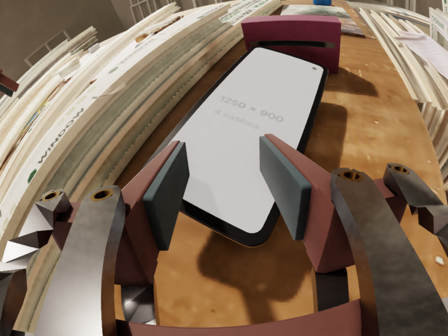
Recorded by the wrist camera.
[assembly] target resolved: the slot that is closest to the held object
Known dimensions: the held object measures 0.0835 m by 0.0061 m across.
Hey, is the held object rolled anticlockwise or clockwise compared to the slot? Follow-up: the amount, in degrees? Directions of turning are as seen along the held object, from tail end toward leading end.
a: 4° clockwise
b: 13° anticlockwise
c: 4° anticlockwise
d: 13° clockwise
d
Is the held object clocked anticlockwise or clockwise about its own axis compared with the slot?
clockwise
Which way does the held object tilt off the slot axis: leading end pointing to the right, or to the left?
right
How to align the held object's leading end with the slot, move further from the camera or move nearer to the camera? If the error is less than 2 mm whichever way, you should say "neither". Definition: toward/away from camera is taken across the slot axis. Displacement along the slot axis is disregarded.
neither
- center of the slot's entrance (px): (291, 43)
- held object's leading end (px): (291, 55)
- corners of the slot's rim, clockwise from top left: (257, 41), (327, 42), (326, 47), (257, 46)
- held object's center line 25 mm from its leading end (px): (284, 65)
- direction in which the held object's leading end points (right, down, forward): [0.48, -0.77, 0.42]
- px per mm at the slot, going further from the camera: 0.7
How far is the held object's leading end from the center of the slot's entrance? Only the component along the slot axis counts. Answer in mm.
Can't tell exactly from this far: roughly 27 to 54 mm. A closer look would settle it.
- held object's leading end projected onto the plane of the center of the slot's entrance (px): (291, 43)
